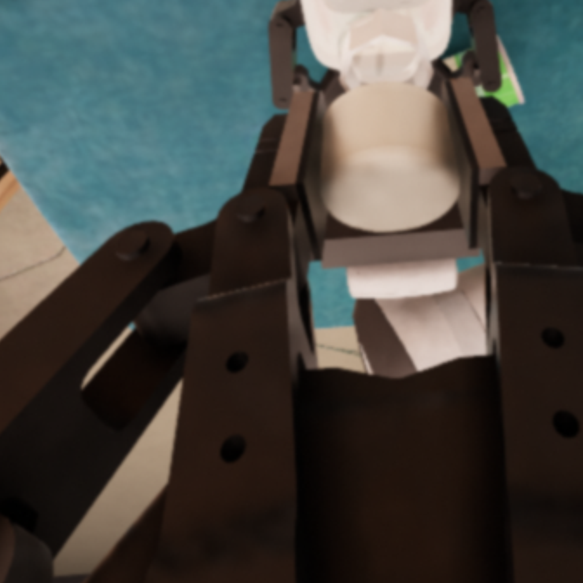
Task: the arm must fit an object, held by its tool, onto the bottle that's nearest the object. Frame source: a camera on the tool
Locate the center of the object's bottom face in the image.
(386, 128)
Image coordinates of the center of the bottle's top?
(386, 77)
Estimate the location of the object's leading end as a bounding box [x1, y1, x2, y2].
[321, 81, 450, 167]
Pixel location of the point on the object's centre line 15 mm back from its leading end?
(389, 176)
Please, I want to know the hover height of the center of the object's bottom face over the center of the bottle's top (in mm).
19.3 mm
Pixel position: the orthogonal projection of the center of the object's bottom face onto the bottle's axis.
(389, 118)
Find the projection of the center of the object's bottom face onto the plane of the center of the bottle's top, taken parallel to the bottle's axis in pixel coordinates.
(383, 87)
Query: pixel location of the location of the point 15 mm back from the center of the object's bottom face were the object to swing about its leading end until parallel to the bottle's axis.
(388, 168)
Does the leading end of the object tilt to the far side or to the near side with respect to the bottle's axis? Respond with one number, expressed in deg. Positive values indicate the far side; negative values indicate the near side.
-10
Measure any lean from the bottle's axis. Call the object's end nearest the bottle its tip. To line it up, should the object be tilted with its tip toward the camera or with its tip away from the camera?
Tilt it 10° with its tip away from the camera.
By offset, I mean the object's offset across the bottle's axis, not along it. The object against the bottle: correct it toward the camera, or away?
toward the camera
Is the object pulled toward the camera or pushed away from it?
pushed
